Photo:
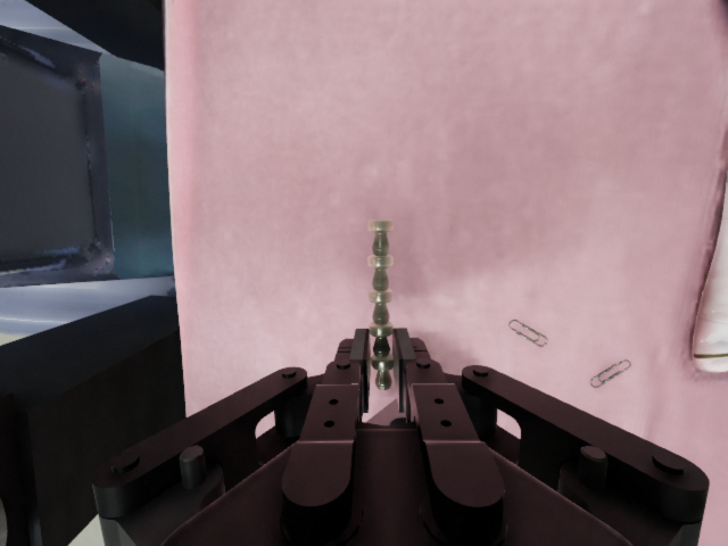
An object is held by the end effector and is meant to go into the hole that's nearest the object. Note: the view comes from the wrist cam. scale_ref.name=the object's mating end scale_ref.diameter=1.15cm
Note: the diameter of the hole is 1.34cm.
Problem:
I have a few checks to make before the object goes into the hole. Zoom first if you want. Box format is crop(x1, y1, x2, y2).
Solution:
crop(330, 270, 520, 460)
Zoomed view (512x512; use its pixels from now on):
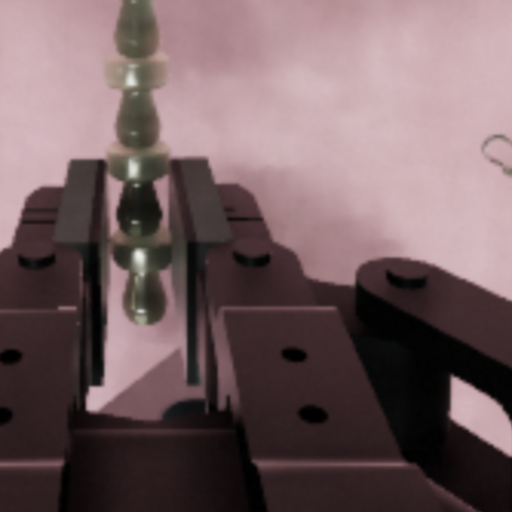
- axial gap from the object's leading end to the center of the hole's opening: 21.7 mm
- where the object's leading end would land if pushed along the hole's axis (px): (148, 427)
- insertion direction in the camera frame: [0.04, 0.99, 0.16]
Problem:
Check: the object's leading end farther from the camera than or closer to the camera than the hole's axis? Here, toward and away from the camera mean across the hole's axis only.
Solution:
closer
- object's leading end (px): (144, 318)
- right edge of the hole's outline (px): (233, 420)
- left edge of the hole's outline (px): (161, 420)
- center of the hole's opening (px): (197, 420)
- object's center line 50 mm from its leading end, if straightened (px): (135, 47)
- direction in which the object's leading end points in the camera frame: [0.03, 0.99, 0.16]
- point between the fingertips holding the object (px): (139, 225)
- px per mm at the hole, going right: 5.4
